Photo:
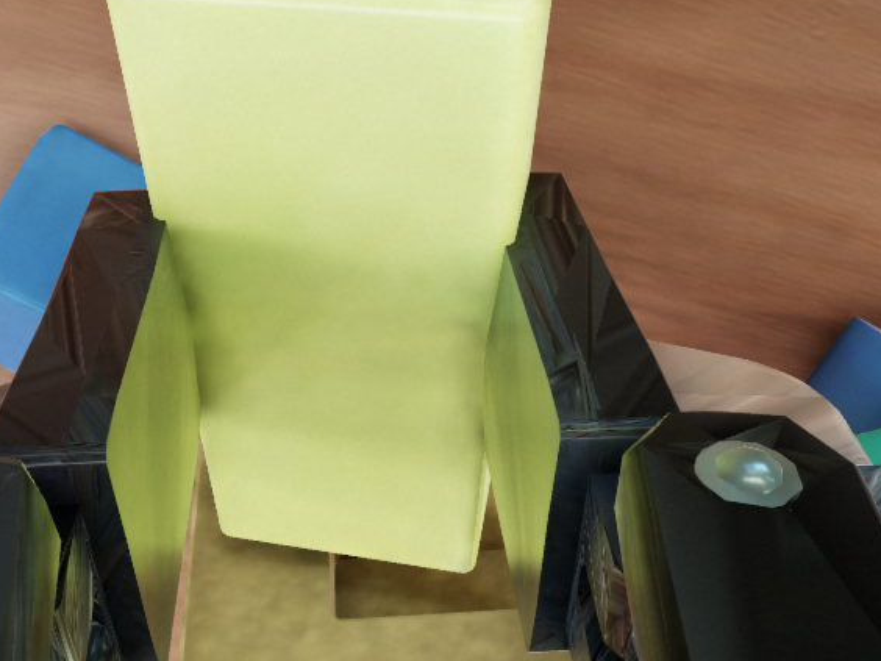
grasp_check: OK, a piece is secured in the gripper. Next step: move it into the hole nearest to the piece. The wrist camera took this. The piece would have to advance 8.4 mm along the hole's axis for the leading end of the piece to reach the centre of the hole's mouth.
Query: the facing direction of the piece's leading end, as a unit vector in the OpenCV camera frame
[0.02, 0.70, 0.72]

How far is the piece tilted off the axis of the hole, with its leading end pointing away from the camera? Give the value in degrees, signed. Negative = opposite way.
-1

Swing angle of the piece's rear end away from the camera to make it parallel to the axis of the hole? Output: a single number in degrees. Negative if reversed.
-1

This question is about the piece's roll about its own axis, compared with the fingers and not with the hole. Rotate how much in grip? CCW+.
+14°

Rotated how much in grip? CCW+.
-14°

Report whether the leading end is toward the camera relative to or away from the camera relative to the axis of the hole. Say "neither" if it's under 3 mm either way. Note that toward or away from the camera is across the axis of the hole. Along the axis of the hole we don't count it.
neither

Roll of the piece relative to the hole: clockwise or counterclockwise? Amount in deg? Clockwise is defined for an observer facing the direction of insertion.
clockwise, 15 deg

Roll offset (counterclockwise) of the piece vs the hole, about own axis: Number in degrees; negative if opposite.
-15

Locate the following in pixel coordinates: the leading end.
(358, 507)

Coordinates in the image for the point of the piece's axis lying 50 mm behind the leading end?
(346, 90)

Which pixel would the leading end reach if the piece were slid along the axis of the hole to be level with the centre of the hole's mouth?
(360, 550)

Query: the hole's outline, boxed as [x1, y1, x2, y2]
[326, 481, 609, 620]

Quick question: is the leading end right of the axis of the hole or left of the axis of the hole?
left

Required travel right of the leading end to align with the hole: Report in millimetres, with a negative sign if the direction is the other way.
12.2

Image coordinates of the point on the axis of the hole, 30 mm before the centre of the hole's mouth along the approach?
(475, 366)

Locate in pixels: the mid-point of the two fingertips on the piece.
(333, 276)

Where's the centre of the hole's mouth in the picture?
(460, 546)

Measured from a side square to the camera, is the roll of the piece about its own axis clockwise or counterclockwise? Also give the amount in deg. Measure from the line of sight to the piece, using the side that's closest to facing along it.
clockwise, 13 deg
